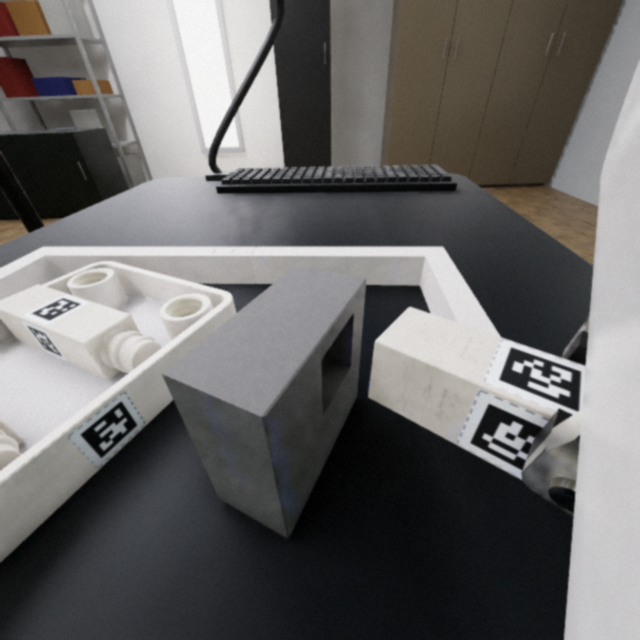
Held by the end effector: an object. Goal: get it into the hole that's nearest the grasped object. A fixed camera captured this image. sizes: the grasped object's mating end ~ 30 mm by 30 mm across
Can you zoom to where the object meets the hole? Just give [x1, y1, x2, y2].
[250, 130, 620, 500]
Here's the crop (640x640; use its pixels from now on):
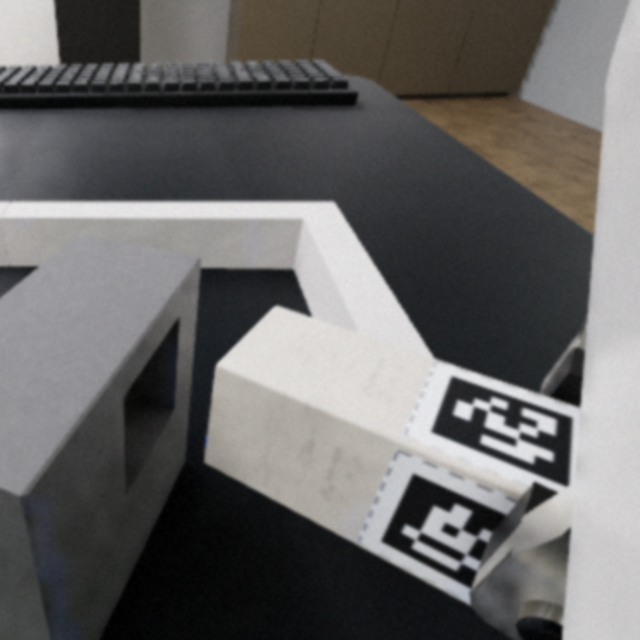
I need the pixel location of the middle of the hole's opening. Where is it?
(153, 404)
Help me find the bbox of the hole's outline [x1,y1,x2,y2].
[123, 315, 179, 496]
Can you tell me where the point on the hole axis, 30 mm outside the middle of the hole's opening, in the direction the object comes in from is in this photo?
(282, 445)
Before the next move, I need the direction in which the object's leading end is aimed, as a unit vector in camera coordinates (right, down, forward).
[-0.79, -0.34, 0.50]
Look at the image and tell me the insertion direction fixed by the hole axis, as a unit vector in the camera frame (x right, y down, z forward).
[-0.90, -0.24, 0.36]
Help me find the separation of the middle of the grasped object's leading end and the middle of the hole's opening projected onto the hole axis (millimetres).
16.5 mm
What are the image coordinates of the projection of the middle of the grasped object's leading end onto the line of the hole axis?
(221, 425)
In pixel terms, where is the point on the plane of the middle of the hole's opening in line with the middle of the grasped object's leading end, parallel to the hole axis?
(174, 364)
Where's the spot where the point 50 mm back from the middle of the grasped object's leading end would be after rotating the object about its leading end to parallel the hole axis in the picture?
(477, 449)
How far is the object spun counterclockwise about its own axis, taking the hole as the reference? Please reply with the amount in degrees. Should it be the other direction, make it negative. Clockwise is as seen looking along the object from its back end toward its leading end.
-2.2
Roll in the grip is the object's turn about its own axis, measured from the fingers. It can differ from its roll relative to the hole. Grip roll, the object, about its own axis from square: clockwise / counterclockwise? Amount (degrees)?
Clockwise, 2.9 degrees
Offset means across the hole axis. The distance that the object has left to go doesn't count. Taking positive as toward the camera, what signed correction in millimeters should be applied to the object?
+8.8 mm
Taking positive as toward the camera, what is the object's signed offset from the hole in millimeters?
-8.8 mm
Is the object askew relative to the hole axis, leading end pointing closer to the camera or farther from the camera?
Farther
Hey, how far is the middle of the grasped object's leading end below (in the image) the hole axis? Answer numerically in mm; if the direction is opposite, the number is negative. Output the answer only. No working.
-10.8
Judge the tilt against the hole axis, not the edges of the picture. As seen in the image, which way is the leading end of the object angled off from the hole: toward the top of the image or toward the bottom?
top
